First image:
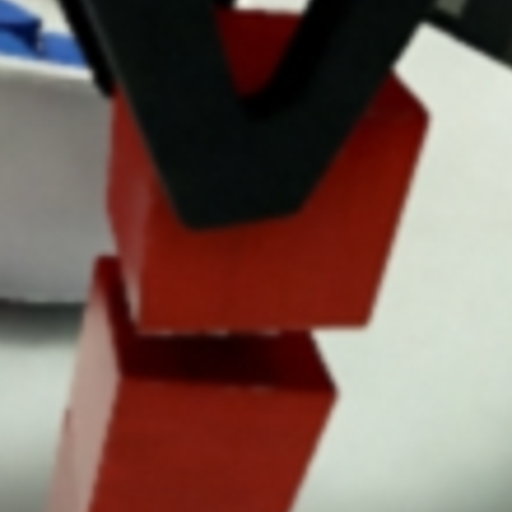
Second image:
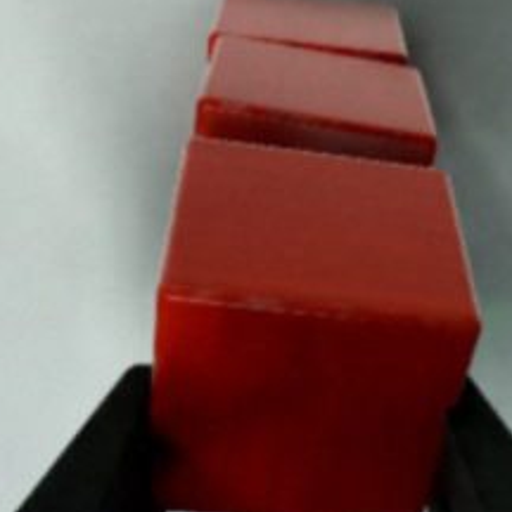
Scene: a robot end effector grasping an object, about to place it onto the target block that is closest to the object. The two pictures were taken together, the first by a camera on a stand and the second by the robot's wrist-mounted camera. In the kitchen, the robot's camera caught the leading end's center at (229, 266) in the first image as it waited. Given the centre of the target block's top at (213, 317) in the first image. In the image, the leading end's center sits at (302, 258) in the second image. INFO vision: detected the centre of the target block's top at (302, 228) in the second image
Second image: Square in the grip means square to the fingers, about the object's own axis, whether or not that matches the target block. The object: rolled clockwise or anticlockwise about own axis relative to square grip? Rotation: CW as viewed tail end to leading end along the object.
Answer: Clockwise

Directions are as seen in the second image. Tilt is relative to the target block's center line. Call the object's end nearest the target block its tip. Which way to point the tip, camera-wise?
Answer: Away from the camera.

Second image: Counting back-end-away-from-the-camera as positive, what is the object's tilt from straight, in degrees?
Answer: 7 degrees

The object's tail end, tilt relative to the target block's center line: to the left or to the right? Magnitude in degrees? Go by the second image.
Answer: 1 degree right
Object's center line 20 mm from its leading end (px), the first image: (252, 136)
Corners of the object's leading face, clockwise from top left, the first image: (104, 208), (304, 209), (371, 332), (135, 338)
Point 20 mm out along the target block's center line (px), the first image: (249, 196)
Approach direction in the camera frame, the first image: [-0.22, 0.78, 0.58]
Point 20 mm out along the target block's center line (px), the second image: (299, 301)
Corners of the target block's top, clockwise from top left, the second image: (195, 96), (441, 138), (393, 341), (174, 310)
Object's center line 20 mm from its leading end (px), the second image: (303, 358)
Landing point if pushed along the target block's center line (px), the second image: (303, 228)
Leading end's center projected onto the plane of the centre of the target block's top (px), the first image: (214, 318)

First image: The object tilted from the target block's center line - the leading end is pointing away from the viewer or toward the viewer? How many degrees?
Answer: 4 degrees away

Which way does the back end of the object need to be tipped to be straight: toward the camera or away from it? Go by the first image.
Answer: The back end needs to be tipped away from the camera.
